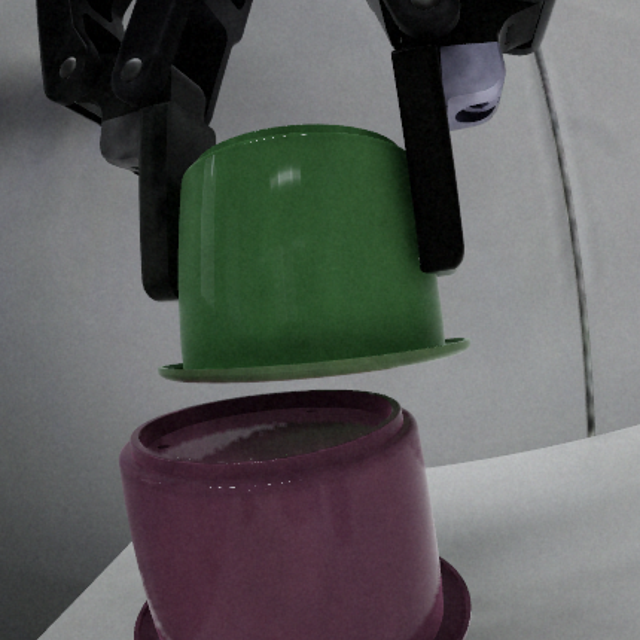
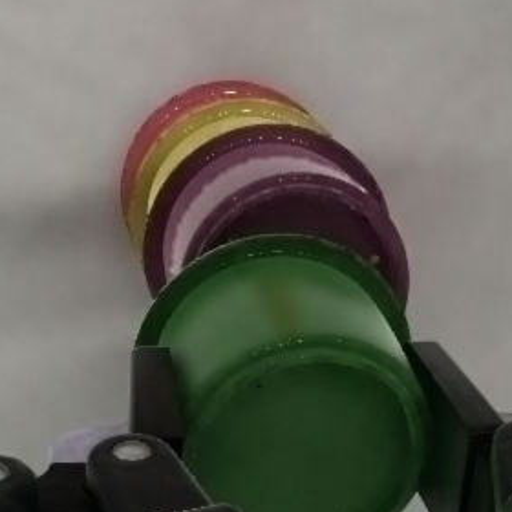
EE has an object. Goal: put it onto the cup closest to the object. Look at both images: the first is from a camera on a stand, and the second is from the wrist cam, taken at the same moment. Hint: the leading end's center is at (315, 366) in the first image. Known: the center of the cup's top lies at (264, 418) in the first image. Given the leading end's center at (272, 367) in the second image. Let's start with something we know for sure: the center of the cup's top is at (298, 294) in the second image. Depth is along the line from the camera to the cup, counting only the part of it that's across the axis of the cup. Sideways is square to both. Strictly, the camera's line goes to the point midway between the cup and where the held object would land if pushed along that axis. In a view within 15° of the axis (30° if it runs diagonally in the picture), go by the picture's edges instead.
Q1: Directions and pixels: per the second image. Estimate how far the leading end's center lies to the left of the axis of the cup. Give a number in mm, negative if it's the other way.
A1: 11.2

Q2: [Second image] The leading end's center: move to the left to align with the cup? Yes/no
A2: no

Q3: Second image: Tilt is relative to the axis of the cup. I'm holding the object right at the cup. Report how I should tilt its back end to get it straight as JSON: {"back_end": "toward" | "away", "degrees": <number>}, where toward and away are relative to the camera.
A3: {"back_end": "toward", "degrees": 4.6}

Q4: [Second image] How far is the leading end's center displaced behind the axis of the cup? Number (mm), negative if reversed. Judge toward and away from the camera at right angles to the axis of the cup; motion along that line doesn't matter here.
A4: 8.6

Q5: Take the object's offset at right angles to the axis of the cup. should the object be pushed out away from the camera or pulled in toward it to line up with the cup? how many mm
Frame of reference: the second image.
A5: pulled in toward the camera, 8.6 mm
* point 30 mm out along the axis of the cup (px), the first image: (242, 228)
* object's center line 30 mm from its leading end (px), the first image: (300, 202)
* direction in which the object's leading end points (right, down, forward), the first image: [0.10, 0.98, -0.18]
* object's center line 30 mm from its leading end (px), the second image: (299, 444)
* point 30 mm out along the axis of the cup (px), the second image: (330, 343)
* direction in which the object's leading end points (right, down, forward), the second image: [0.00, -0.29, 0.96]
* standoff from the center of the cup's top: 5.7 mm
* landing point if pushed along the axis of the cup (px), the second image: (268, 357)
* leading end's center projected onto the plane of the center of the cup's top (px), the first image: (319, 397)

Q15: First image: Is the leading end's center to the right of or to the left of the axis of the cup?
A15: right

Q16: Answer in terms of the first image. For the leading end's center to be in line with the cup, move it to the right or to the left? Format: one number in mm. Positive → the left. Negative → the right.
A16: 9.5
